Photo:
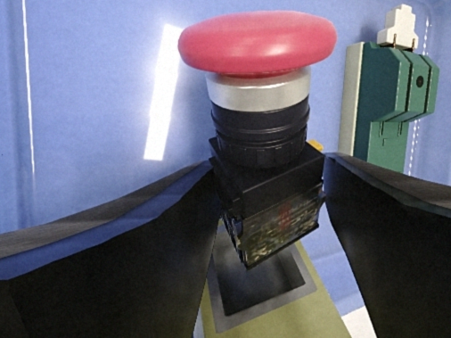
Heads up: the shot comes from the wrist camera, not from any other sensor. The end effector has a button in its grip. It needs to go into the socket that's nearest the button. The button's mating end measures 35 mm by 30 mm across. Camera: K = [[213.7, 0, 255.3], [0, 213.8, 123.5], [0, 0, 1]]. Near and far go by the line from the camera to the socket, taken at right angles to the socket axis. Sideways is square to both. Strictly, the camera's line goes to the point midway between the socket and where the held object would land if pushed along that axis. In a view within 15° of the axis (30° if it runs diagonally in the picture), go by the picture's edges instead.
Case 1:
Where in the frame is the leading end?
(266, 218)
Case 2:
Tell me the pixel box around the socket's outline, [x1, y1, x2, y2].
[208, 219, 306, 317]
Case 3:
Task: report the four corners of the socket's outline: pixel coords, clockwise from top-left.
(208, 235), (275, 219), (306, 284), (225, 317)
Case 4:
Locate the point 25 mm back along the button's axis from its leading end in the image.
(263, 176)
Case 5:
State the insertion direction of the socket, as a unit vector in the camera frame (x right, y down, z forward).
[-0.22, 0.83, 0.51]
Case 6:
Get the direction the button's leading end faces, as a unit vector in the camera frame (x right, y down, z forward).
[0.06, 0.86, 0.51]
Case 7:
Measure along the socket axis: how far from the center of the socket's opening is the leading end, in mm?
22.4 mm
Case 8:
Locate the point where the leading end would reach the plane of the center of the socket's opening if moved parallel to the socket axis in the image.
(254, 246)
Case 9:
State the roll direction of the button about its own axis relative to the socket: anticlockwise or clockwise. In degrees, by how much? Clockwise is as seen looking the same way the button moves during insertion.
anticlockwise, 7°
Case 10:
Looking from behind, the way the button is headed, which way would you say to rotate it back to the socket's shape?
Clockwise.
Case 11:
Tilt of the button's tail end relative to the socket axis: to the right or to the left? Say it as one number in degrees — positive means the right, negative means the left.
-15
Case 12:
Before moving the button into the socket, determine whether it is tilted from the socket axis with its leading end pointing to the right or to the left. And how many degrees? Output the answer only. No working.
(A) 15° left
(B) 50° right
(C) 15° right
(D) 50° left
C
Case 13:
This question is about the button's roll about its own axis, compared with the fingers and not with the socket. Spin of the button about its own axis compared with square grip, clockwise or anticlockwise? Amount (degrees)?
anticlockwise, 29°
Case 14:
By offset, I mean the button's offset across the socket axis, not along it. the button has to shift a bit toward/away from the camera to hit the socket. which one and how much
toward, 5.3 mm
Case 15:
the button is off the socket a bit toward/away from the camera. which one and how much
away, 5.3 mm
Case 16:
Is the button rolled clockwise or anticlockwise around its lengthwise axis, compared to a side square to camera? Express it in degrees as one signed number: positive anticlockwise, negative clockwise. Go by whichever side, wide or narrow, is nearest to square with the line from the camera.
28
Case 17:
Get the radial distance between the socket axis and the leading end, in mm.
5.8 mm
